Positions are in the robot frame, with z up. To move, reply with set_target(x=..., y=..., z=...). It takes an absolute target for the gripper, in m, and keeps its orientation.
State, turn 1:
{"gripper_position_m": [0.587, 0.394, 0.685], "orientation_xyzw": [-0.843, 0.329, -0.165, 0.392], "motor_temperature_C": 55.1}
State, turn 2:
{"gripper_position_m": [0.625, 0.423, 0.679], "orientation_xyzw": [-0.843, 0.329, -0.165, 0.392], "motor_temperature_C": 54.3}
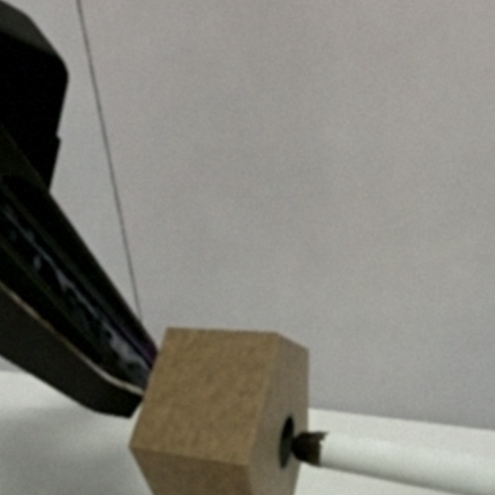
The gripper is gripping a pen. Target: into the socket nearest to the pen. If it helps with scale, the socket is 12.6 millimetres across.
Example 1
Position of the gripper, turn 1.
[0.587, 0.394, 0.685]
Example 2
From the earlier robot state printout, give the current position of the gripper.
[0.625, 0.423, 0.679]
